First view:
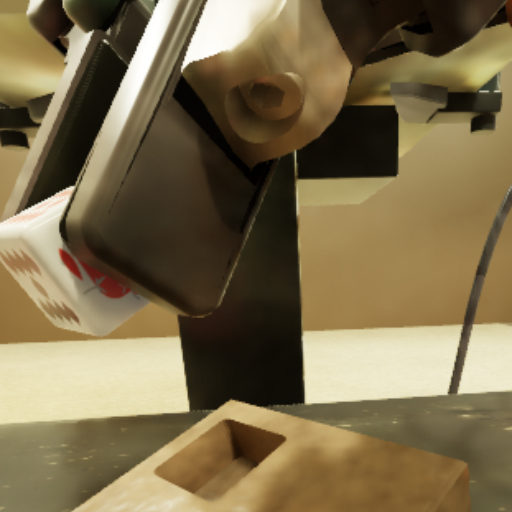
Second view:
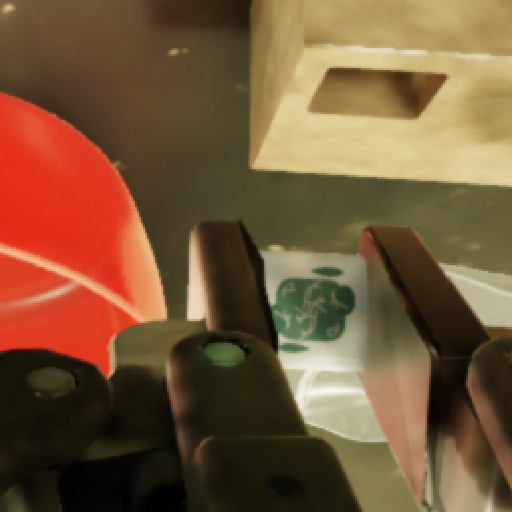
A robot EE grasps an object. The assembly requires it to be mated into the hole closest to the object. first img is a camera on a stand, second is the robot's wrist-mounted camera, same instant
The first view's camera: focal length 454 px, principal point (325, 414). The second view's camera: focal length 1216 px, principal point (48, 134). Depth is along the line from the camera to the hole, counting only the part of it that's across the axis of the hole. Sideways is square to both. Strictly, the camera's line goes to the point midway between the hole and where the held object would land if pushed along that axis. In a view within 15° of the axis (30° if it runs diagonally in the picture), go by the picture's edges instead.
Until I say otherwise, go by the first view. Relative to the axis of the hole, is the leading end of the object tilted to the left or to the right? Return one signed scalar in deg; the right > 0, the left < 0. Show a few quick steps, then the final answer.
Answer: Leading end at (119, 305)
10 mm back along its center line: (77, 245)
If it were straight, that would be at (88, 239)
The difference has a component of 11.9 px to the left
At about 7.37 px/mm, that's 11.9 / 7.37 = 1.6 mm
Its tail end leans asin(1.6 / 10) = 9° that way, so its leading end points to the right
Answer: 9
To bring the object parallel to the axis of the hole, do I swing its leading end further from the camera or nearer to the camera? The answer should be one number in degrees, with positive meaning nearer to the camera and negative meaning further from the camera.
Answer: 6
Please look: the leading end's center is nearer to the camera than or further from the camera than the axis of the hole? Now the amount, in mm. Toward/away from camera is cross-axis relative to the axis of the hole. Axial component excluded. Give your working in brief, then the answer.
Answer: The first view: leading end at (119, 305), hole at (219, 454)
The second view: leading end at (299, 256), hole at (374, 94)
Let g be the gap along the axis, d the offset away from the first view's camera, and s the offset to the right in the first view
s ≈ -4.6 mm
In the first view it looks 27.8 mm out along the axis: 0.85 g + 0.53 d + 0.02 s = 27.8
In the second view it looks 22.8 mm out along the axis: 0.92 g - 0.26 d - 0.31 s = 22.8
Solving: g = 26.2 mm, d = 10.6 mm
Answer: 10.6 mm further
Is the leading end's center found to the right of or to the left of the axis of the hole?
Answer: Left
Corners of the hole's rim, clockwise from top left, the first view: (149, 472), (225, 417), (290, 437), (212, 504)
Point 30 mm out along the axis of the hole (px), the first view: (146, 284)
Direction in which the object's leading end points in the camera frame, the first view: [0.31, 0.71, 0.64]
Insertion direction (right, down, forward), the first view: [0.21, 0.83, 0.52]
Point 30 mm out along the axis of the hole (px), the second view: (380, 288)
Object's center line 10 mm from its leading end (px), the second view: (298, 327)
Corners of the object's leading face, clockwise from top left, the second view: (235, 258), (252, 248), (370, 254), (343, 264)
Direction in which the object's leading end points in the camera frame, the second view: [0.05, -0.98, 0.19]
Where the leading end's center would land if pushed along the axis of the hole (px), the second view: (298, 88)
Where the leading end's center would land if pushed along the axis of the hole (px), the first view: (183, 438)
